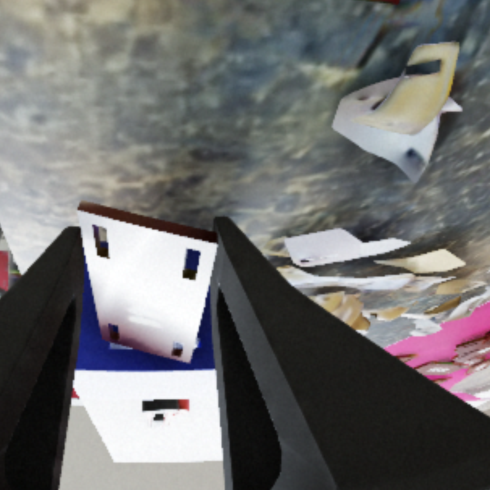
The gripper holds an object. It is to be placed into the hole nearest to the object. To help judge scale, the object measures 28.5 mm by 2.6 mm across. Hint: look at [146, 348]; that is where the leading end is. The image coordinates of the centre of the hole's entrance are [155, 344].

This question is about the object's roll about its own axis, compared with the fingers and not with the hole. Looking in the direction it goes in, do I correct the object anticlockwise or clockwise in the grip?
anticlockwise
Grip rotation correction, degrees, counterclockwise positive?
+16.1°
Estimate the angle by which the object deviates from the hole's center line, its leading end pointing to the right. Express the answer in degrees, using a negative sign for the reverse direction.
+0.8
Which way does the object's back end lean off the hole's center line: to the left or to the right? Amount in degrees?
Left, 0.8°
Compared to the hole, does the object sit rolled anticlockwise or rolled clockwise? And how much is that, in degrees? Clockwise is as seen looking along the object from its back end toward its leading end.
Clockwise, 17.1°
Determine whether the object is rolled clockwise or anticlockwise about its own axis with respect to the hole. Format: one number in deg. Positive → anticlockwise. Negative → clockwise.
-17.1
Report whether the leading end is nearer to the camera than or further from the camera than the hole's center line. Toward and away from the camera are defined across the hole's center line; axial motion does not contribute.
Nearer
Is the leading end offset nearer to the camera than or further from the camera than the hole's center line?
Nearer
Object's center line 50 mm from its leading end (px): [147, 285]
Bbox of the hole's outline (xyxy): [109, 338, 200, 348]
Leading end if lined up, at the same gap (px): [155, 342]
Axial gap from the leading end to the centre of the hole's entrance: 3 mm
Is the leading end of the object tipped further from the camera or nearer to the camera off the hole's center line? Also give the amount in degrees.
Nearer, 2.6°
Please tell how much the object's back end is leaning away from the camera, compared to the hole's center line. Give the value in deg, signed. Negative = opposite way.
+2.6
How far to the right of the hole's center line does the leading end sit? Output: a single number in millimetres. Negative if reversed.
-3
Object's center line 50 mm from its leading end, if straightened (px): [149, 294]
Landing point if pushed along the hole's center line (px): [146, 350]
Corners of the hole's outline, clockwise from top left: [109, 339], [200, 338], [200, 347], [109, 348]
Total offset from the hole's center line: 4 mm
